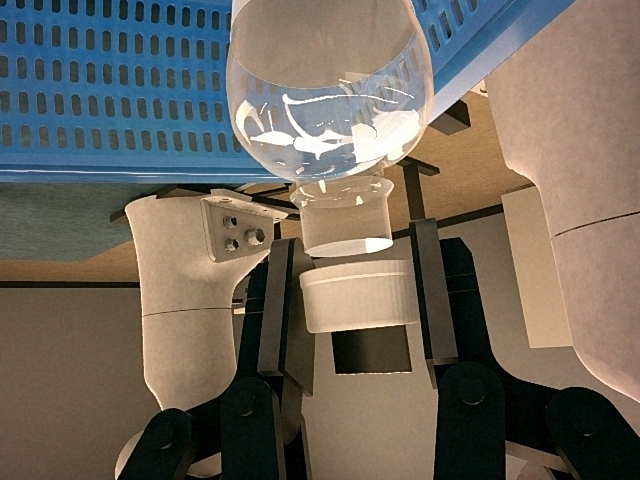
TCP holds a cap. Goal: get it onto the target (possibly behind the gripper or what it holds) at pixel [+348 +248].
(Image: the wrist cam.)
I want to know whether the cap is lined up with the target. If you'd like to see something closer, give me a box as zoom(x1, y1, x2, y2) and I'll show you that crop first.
zoom(230, 130, 450, 350)
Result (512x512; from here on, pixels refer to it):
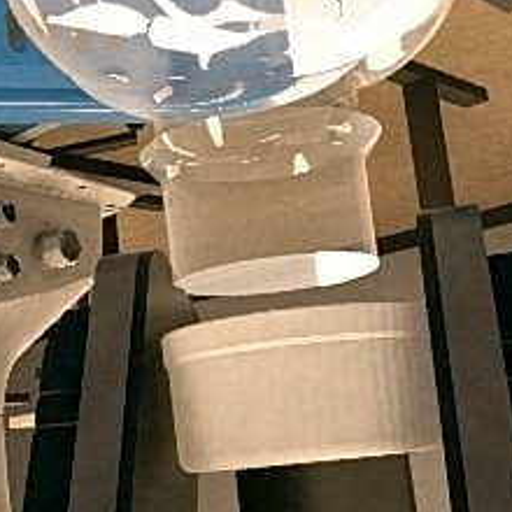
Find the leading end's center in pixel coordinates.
[296, 325]
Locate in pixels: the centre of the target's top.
[275, 276]
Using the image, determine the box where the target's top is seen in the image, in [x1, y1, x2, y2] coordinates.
[173, 253, 377, 295]
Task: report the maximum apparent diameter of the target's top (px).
205
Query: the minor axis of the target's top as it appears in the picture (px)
35
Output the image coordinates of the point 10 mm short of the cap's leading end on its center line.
[306, 415]
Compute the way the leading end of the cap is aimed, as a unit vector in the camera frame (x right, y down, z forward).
[-0.10, -0.98, 0.19]
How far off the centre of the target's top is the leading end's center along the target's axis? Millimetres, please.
7.3 mm
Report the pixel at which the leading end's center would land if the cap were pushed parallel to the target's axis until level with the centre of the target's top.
[288, 262]
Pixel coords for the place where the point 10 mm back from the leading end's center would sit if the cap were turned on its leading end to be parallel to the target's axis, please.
[307, 415]
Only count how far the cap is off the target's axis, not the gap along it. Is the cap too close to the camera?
Yes.
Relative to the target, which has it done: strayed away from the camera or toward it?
toward
